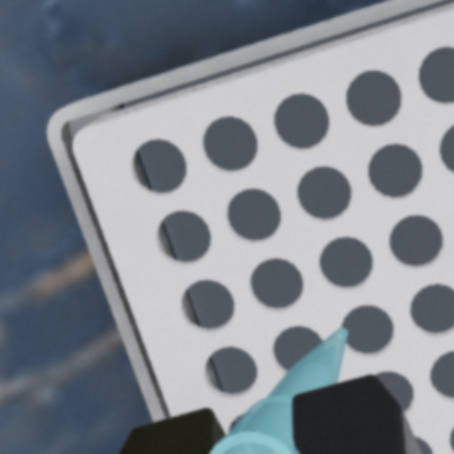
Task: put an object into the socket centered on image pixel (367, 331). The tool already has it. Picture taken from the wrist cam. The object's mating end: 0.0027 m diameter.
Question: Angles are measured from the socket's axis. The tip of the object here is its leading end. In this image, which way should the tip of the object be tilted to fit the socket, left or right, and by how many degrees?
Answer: Left, 6.7 degrees
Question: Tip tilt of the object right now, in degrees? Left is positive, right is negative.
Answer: -6.7°
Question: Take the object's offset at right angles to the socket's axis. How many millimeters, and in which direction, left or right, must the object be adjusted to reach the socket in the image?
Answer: 4 mm, right
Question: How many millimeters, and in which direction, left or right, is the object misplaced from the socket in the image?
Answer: 4 mm, left
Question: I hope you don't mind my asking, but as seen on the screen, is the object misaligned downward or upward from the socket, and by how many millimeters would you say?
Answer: Upward, 3 mm
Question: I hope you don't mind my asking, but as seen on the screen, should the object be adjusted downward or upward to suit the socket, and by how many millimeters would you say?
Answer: Downward, 3 mm
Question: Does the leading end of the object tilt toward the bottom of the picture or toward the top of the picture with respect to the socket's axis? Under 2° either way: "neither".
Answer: down
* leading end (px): [342, 333]
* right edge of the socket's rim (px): [394, 331]
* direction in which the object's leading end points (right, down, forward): [0.11, -0.27, 0.96]
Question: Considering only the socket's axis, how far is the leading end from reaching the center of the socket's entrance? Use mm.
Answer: Hard to tell from nearly end-on: probably 8 to 30 mm. A side view would help.
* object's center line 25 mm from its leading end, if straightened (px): [341, 384]
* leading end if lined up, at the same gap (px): [368, 352]
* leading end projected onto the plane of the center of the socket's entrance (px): [342, 312]
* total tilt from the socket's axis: 7.5°
